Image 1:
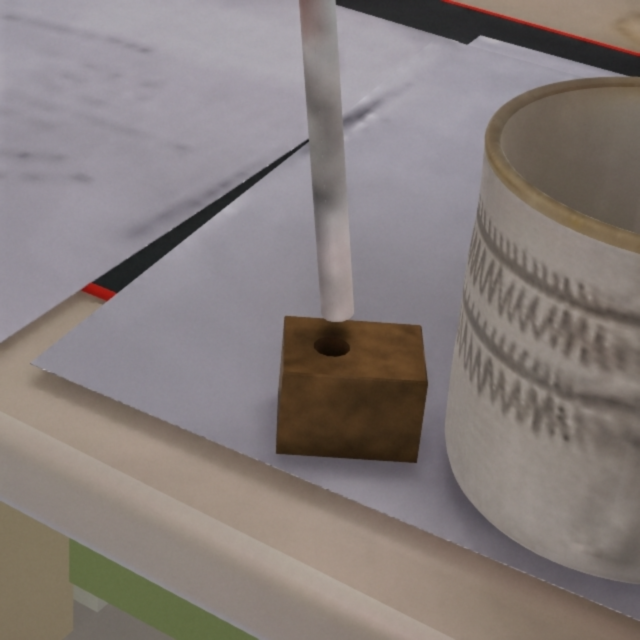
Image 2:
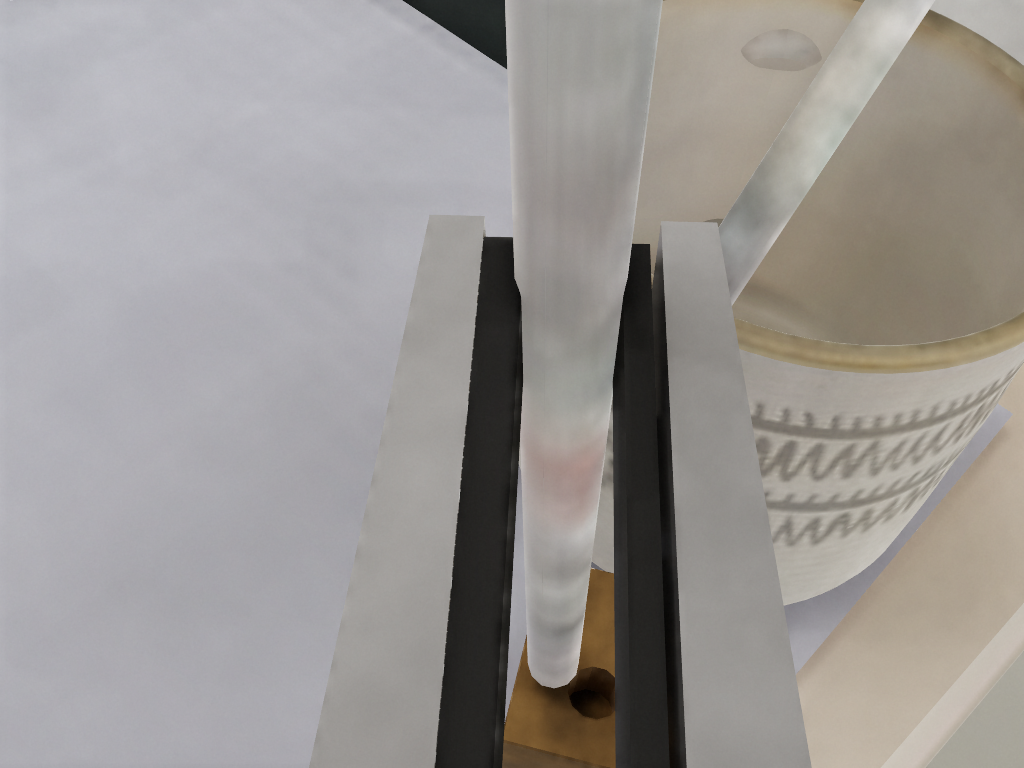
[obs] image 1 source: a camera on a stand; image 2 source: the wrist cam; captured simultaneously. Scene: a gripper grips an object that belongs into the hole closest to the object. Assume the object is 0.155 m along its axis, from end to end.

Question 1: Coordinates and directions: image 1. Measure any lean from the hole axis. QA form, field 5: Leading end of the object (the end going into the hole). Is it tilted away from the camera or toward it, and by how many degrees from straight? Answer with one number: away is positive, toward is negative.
-2°

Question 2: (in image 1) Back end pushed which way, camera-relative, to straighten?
Toward the camera.

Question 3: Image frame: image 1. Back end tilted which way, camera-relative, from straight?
Away from the camera.

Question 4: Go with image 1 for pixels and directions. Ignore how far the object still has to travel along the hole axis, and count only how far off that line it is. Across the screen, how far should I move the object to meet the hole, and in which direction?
1 mm to the left

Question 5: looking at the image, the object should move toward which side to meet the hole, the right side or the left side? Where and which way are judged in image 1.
the left side

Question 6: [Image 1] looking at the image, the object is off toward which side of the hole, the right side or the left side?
the right side

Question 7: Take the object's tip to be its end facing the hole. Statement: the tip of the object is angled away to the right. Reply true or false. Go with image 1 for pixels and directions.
true

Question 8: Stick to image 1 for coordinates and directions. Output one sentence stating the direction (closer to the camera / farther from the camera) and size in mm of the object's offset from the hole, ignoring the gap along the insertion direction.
The object is 8 mm farther from the camera.
